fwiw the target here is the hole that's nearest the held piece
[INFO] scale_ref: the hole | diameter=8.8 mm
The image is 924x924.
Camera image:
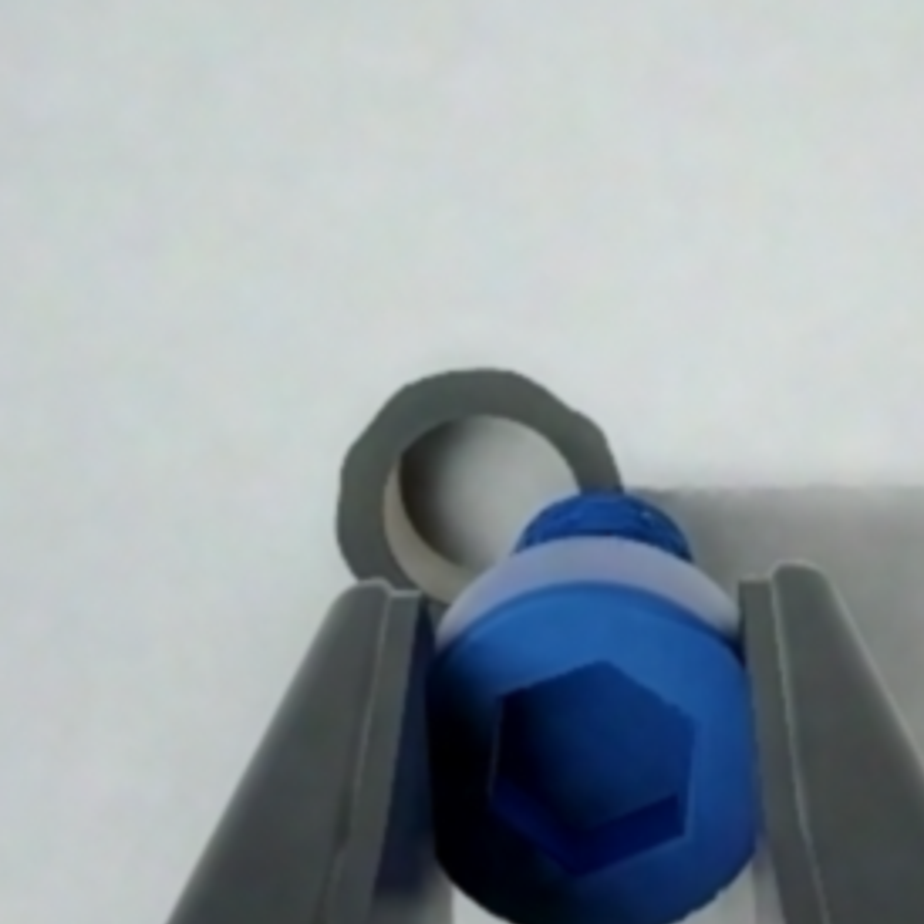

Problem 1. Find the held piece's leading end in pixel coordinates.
(601,581)
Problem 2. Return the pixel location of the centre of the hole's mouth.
(481,515)
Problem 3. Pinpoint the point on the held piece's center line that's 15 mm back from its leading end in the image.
(596,668)
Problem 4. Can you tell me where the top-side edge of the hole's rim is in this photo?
(481,415)
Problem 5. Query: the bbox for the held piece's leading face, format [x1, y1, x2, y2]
[506, 487, 697, 674]
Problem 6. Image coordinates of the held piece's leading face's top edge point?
(601,487)
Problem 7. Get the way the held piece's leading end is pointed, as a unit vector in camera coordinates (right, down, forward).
[0.04, -0.14, 0.99]
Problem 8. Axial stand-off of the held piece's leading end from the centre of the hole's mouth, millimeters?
Can't tell exactly from nearly end-on: probably 0 to 12 mm. A side view would help.
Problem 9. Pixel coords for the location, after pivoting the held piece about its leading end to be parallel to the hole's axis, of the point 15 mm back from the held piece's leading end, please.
(596,654)
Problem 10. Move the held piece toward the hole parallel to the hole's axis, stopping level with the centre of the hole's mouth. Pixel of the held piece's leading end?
(601,576)
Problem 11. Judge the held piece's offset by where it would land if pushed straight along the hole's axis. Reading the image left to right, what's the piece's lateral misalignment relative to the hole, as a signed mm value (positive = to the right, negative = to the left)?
+5.3 mm
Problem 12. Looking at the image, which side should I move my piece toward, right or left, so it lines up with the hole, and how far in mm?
Left, 5.3 mm
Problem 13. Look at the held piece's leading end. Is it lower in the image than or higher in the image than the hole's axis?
Lower
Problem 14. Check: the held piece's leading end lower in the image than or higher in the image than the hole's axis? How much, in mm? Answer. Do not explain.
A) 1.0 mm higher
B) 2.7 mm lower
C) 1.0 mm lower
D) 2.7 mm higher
B
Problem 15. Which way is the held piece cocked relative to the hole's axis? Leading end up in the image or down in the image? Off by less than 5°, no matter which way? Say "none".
none
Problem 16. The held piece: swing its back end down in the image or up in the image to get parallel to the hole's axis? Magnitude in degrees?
2° up
